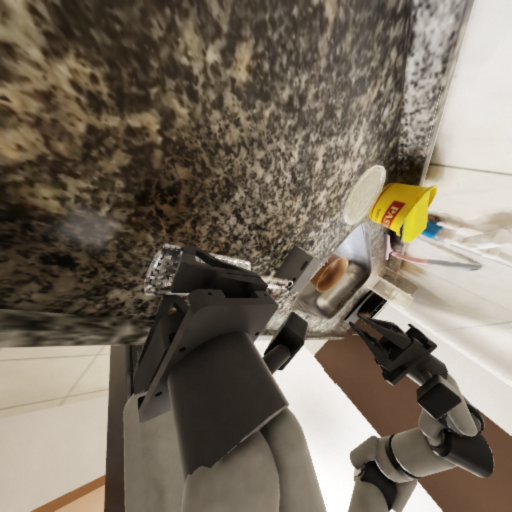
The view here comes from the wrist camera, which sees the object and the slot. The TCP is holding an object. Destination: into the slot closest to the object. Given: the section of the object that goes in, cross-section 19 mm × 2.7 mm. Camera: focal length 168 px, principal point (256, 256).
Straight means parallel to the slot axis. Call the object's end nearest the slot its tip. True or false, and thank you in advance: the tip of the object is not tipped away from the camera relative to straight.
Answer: True

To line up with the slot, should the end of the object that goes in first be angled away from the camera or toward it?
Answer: away

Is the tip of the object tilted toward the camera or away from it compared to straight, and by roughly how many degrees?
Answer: Toward the camera, 2°

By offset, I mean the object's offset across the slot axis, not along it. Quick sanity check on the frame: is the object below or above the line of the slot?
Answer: Below

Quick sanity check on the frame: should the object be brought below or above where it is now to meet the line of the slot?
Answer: Above

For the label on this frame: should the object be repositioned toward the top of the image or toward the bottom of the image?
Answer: Top
